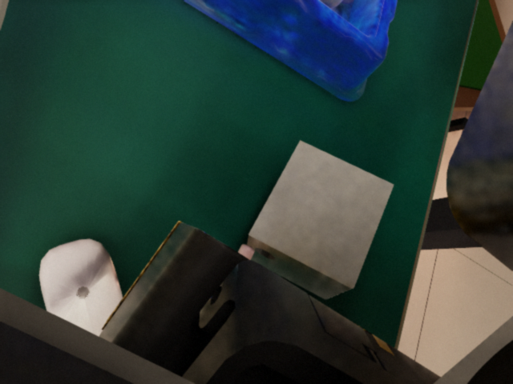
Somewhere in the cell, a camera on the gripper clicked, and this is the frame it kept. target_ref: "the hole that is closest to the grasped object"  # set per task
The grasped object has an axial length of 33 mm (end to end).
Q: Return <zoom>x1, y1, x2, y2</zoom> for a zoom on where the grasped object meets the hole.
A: <zoom>210, 190, 310, 290</zoom>
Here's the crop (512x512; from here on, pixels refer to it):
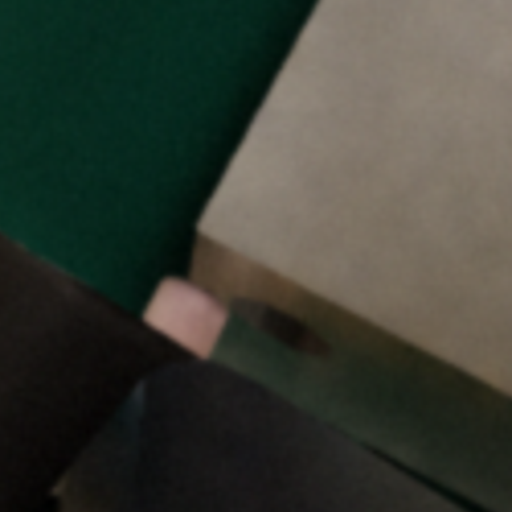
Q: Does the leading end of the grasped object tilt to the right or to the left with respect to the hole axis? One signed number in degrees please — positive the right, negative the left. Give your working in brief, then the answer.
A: Leading end at (197, 294)
10 mm back along its center line: (132, 423)
If it were straight, that would be at (128, 422)
The difference has a component of 3.8 px to the right
At about 14.73 px/mm, that's 3.8 / 14.73 = 0.3 mm
Its tail end leans asin(0.3 / 10) = 2° that way, so its leading end points to the left
Final answer: -2
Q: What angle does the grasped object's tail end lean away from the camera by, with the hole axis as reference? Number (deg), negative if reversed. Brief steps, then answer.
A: Leading end at (197, 294)
10 mm back along its center line: (132, 423)
If it were straight, that would be at (128, 422)
The difference has a component of 1.1 px nearer to the camera
At about 2.43 px/mm, that's 1.1 / 2.43 = 0.5 mm
Its tail end leans asin(0.5 / 10) = 3° that way, so its leading end points further from the camera
Final answer: -3
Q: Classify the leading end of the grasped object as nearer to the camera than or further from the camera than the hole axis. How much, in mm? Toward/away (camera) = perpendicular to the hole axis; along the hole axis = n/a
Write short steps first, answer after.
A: Leading end at (197, 294), hole at (280, 327)
Gap along the axis ≈ 1.6 mm
Pushed straight in, it lands at (207, 274)
Its miss has a component of 11.7 px nearer to the camera
Scale that way ≈ 3.46 px/mm
Offset = 11.7 / 3.46 = 3.4 mm
Final answer: 3.4 mm nearer
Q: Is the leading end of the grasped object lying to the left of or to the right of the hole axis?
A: left
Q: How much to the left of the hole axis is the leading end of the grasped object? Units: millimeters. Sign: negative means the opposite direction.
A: 6.3
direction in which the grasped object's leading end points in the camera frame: [0.43, -0.80, 0.42]
